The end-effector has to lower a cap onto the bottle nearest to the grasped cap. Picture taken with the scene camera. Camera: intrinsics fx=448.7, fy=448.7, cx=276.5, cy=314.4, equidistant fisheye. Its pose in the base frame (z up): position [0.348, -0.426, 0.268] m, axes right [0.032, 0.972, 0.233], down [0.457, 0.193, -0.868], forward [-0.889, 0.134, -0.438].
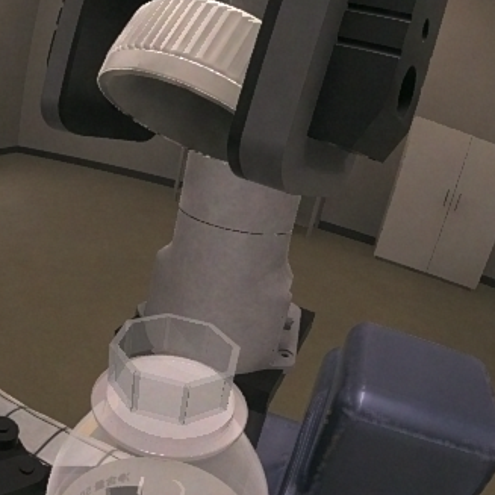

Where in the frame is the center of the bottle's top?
(175, 346)
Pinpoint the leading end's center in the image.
(188, 124)
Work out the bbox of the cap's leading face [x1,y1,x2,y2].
[95, 67, 285, 172]
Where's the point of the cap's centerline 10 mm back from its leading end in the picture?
(220, 67)
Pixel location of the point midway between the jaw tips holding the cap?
(192, 107)
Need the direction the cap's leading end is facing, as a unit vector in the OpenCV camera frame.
[-0.41, 0.91, 0.02]
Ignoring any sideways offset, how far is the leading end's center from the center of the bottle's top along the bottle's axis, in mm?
39.1 mm
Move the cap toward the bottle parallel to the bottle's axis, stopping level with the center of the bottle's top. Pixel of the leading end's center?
(152, 359)
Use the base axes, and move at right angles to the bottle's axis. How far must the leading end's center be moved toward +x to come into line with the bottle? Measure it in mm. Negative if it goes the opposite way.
-5.7
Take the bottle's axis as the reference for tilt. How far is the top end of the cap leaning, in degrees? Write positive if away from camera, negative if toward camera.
+22°
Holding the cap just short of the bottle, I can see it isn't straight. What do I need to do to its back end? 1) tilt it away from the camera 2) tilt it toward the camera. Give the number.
2
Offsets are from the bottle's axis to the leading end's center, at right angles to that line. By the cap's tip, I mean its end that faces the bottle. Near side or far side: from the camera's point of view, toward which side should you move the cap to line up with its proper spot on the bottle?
Far side
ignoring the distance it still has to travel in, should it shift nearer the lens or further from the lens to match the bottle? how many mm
further from the lens, 5.3 mm
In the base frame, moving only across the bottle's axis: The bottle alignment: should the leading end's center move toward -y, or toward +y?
+y
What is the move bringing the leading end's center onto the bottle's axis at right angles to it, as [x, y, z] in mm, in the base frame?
[-5.7, 3.2, 0.0]
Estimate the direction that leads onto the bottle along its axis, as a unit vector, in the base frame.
[0.00, 0.00, -1.00]
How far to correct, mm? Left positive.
-3.8 mm
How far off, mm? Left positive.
3.8 mm
